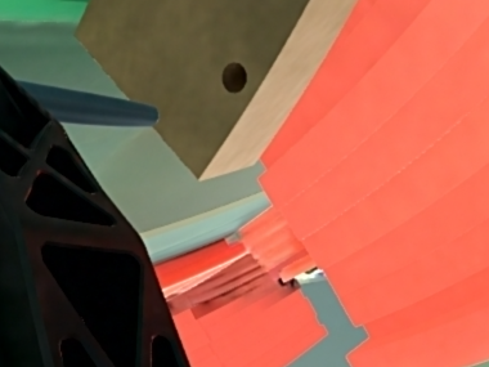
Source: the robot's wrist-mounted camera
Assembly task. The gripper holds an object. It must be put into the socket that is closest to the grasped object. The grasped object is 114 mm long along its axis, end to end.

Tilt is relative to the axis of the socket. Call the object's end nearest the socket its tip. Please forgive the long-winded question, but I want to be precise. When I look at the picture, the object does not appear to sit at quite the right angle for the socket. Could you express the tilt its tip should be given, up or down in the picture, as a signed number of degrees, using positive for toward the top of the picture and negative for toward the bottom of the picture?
+8°
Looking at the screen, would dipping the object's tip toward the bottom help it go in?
No
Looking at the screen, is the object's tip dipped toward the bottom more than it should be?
Yes
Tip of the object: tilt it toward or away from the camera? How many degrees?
Toward, 10°
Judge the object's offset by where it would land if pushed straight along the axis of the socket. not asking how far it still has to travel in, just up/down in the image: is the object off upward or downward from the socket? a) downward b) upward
a
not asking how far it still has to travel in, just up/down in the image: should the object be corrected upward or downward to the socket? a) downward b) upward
b
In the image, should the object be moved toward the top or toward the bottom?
Top
